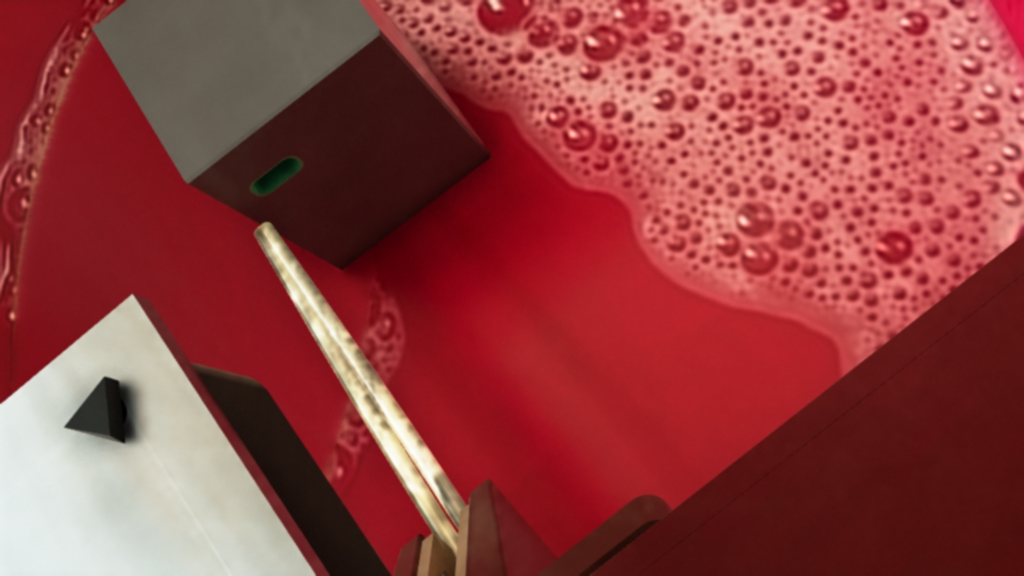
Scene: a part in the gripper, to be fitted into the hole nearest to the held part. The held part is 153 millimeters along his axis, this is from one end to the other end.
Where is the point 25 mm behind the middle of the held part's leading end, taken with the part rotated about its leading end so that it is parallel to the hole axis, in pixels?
(340, 354)
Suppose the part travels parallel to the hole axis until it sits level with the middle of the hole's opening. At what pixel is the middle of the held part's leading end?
(247, 205)
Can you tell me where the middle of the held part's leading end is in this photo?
(261, 226)
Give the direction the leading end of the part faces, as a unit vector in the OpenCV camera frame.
[-0.54, -0.72, 0.43]
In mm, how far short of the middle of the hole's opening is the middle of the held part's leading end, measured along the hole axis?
4.5 mm
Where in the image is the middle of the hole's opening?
(276, 176)
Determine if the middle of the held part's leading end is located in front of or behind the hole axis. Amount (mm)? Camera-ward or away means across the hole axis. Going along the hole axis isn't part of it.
3.0 mm behind
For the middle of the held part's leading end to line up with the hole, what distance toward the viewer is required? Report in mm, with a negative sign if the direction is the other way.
+3.0
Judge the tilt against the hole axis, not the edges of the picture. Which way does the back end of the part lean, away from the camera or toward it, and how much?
Toward the camera, 6.8 degrees.
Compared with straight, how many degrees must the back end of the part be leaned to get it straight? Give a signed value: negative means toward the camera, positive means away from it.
+6.8°
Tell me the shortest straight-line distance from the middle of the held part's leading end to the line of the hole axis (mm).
6.9
